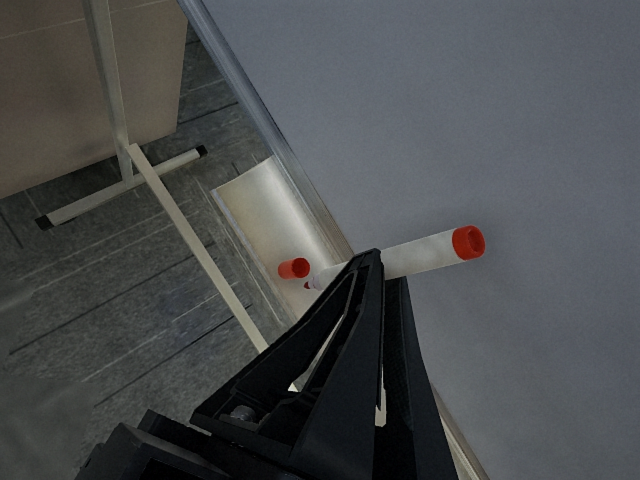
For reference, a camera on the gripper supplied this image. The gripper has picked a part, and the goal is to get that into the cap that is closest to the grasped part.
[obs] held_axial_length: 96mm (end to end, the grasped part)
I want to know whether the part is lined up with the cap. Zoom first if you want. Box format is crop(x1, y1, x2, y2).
crop(260, 240, 360, 340)
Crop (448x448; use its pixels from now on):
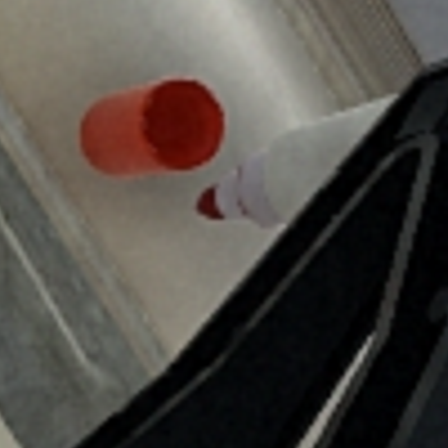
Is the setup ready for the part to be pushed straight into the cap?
Not yet. Tilt the part's tail end 6.0° toward the bottom of the picture and 11.3° to the near side, pivoting on its leading end. Move the part 9.5 mm toward the top of the picture. Then guide it straight in.
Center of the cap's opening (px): [182, 123]
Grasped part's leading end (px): [200, 207]
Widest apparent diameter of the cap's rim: 80 px
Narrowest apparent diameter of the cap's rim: 73 px
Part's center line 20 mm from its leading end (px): [303, 179]
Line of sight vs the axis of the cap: 21.3°
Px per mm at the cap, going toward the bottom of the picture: 8.9
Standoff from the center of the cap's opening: 1.1 mm
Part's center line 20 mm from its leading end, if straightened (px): [273, 204]
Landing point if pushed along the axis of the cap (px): [196, 207]
